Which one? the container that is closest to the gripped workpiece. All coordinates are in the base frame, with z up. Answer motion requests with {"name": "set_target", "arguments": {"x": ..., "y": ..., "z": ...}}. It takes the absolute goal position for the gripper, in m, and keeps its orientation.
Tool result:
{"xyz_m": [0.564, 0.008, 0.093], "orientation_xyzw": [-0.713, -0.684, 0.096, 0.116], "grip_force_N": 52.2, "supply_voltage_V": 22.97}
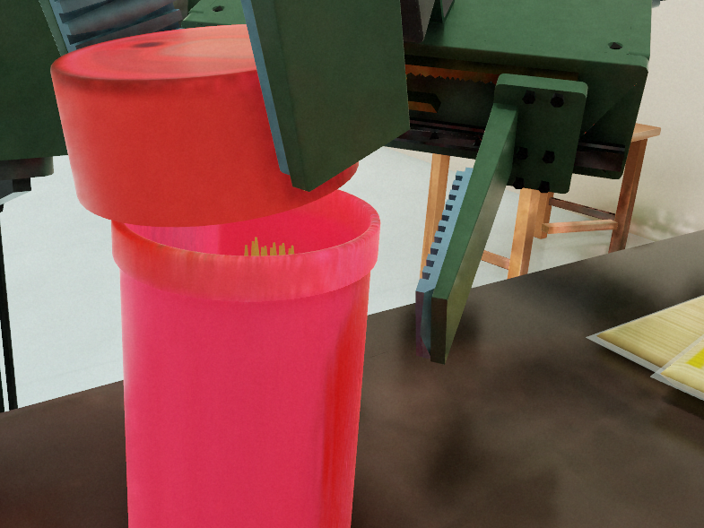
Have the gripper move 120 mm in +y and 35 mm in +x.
{"name": "set_target", "arguments": {"x": 0.599, "y": 0.128, "z": 0.093}}
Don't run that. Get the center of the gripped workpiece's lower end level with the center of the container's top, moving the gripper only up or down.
{"name": "set_target", "arguments": {"x": 0.564, "y": 0.008, "z": 0.087}}
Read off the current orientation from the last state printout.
[-0.713, -0.684, 0.096, 0.116]
